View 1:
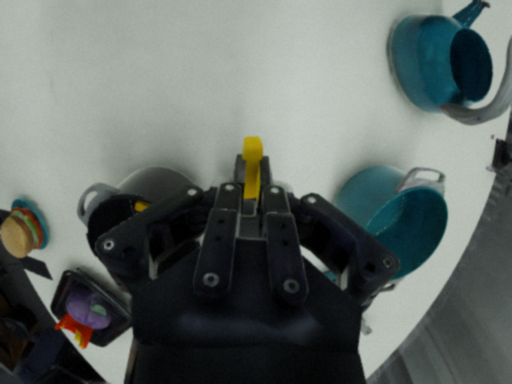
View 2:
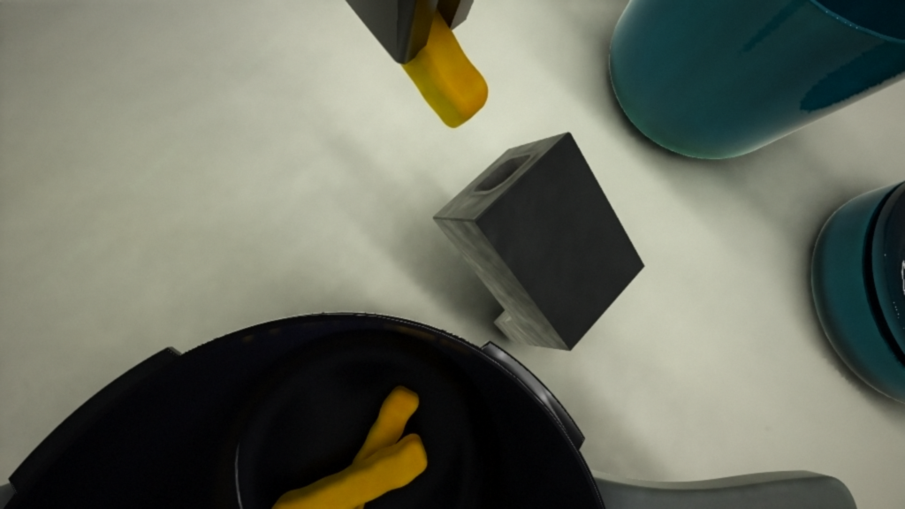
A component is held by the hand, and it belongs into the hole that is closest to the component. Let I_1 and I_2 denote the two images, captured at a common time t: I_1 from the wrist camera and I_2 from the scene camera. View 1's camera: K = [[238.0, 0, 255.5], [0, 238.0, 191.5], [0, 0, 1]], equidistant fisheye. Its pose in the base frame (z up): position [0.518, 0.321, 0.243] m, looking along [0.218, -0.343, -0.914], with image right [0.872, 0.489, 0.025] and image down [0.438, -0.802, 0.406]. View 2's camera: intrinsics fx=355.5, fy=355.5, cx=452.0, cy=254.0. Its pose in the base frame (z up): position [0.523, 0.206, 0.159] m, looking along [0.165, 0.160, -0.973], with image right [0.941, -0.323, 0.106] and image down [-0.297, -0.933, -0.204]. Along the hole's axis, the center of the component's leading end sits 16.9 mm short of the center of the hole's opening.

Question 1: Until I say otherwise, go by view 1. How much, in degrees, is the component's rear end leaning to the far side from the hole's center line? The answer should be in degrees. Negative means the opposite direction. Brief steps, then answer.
If it were straight, the component would be seen about 40° from end-on
It's seen about 38° from end-on
Its rear end leans 40 - 38 = 2° to the near side, so its leading end points to the far side
Final answer: -2
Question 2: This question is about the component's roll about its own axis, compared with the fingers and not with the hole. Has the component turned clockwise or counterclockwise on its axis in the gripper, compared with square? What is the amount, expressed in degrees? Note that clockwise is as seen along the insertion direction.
8 degrees counterclockwise
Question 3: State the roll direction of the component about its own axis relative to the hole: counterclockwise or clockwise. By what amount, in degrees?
8 degrees counterclockwise
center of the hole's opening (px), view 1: (245, 207)
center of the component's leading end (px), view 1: (248, 194)
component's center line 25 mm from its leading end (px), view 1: (250, 172)
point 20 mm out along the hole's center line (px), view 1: (245, 192)
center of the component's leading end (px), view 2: (470, 118)
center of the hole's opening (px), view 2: (501, 173)
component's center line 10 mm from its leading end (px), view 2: (449, 84)
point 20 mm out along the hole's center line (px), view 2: (459, 112)
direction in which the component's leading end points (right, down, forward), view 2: [0.56, 0.74, 0.38]
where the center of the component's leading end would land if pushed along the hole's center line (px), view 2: (504, 169)
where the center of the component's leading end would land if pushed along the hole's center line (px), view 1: (247, 207)
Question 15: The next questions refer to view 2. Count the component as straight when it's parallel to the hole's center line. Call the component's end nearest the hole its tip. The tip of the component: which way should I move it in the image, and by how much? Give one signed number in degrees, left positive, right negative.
-2°
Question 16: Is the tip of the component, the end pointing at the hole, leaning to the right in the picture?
No
